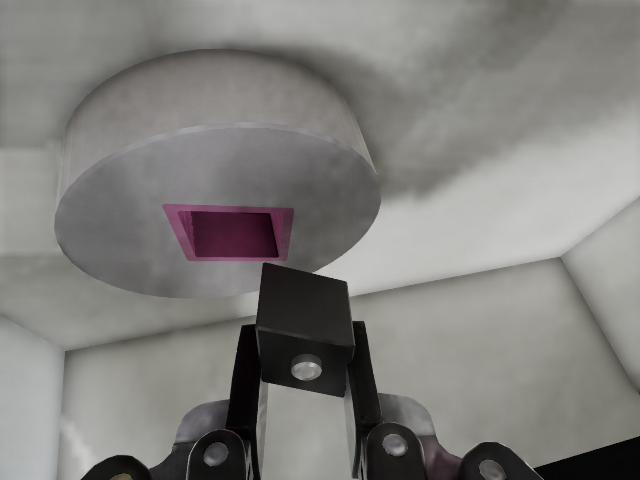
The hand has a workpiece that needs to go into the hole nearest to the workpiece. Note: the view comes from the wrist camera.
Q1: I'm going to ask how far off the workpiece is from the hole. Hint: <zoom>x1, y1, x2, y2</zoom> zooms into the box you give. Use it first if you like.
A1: <zoom>120, 160, 440, 480</zoom>
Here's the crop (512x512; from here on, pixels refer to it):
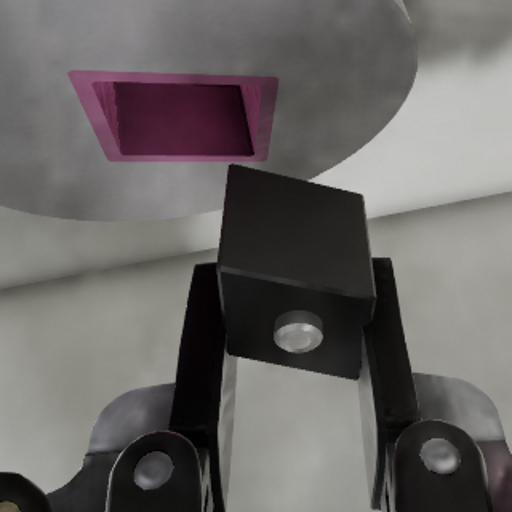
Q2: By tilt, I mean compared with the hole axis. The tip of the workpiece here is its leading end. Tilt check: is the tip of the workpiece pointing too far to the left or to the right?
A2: right
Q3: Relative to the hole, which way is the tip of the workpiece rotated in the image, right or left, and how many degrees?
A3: Right, 10.8 degrees
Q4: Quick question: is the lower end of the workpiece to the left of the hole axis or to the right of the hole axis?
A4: Right
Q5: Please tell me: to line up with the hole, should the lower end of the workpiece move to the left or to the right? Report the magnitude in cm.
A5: 1.66 cm left
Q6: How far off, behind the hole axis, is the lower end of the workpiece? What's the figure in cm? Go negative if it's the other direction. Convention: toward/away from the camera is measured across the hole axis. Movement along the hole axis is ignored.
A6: 1.98
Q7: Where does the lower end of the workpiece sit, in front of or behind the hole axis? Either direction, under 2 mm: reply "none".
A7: Behind
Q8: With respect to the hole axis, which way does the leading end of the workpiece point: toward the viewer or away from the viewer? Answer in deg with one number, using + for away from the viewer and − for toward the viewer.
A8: 23.8
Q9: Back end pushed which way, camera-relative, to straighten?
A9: Away from the camera.
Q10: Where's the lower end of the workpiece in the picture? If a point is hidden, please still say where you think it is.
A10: (294, 222)
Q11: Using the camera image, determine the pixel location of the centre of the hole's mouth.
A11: (184, 124)
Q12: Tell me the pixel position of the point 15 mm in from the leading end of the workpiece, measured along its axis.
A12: (294, 283)
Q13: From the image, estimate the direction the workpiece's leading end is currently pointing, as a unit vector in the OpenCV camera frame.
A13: [-0.03, -0.62, 0.79]
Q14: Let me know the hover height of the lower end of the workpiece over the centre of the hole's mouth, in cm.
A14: 1.54
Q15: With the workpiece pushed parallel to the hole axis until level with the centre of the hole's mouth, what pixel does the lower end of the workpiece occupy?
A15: (278, 155)
